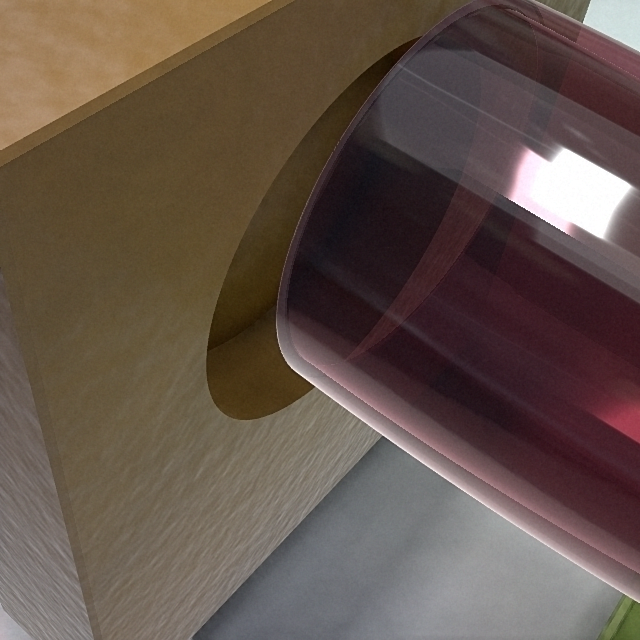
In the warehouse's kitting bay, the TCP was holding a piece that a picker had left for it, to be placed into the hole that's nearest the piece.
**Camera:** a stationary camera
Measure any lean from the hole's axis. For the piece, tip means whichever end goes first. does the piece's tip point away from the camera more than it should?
yes
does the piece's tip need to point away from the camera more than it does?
no
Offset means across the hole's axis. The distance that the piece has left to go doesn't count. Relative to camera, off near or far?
Far
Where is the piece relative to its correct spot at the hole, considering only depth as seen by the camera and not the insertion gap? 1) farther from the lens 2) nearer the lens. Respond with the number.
1
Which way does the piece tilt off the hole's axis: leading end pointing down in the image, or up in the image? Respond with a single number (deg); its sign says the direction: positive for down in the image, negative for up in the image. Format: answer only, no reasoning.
-1
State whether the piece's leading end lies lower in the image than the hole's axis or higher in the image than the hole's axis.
higher
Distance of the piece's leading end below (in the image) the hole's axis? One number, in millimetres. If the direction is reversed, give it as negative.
-12.1
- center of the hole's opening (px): (356,240)
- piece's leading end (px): (420,199)
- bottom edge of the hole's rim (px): (247,420)
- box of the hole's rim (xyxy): [206, 33, 480, 420]
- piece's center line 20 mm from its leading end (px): (513,256)
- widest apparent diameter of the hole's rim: 445 px
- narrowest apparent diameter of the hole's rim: 166 px
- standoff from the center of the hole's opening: 5.1 mm
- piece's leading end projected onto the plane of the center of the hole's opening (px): (397,186)
